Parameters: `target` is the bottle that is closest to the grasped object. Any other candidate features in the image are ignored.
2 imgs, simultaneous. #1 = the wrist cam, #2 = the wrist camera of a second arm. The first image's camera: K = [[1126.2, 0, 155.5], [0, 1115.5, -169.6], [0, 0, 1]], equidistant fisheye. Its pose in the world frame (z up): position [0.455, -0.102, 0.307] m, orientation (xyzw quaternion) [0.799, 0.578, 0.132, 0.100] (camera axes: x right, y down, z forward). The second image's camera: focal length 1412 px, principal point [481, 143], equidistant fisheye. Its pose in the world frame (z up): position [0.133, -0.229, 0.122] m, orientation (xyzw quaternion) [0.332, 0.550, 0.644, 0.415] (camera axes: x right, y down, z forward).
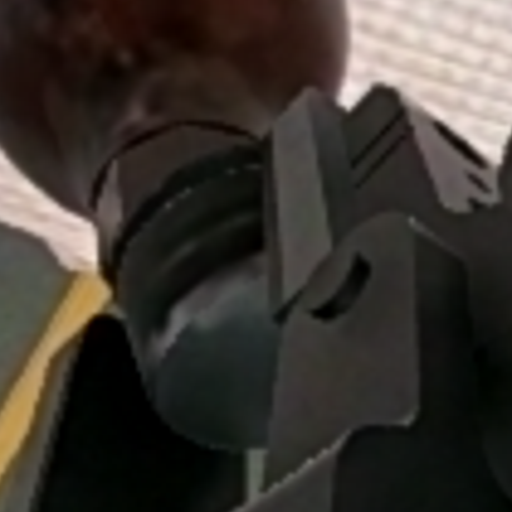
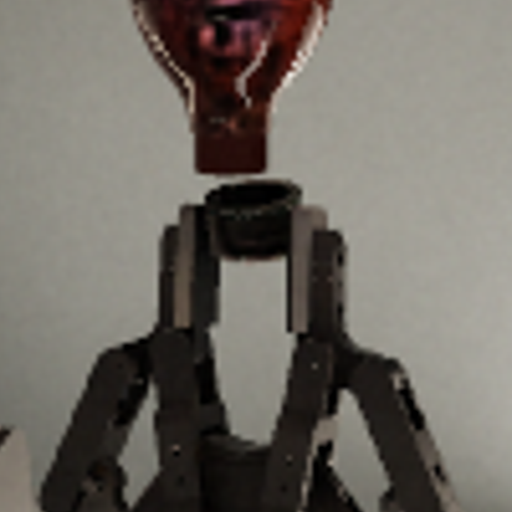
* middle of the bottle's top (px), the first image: [203, 263]
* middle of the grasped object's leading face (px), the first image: [242, 249]
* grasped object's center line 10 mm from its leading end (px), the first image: [270, 312]
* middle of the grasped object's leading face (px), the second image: [252, 194]
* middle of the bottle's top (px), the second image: [230, 169]
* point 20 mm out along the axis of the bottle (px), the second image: [231, 233]
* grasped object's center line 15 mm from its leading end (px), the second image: [257, 240]
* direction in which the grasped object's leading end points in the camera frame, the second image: [-0.04, -0.95, -0.30]
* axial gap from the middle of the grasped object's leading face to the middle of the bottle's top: 6.7 mm
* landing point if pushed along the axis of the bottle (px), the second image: [252, 172]
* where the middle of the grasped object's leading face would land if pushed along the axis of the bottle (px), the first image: [232, 212]
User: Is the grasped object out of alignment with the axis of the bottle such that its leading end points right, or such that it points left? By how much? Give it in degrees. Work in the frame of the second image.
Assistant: left, 5°
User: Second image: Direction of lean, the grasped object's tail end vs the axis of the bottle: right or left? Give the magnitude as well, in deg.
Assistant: right, 5°
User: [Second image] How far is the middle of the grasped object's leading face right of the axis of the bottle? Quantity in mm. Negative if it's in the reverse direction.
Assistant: +6.7
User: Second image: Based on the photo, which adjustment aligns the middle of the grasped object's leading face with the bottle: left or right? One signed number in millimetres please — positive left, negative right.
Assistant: +6.7
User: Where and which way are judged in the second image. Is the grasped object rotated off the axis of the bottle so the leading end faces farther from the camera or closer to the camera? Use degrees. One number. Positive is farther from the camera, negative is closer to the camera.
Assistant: -7
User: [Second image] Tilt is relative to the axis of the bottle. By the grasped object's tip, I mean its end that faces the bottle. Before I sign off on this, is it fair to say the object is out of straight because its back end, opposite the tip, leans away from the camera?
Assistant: Yes
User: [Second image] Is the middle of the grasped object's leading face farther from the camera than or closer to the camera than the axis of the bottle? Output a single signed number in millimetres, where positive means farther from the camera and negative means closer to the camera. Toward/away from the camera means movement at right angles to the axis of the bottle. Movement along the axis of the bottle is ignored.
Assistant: -4.4
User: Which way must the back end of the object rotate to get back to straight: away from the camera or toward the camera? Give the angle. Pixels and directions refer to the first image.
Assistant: Toward the camera, 4°
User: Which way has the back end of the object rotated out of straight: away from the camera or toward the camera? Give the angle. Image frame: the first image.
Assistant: Away from the camera, 4°
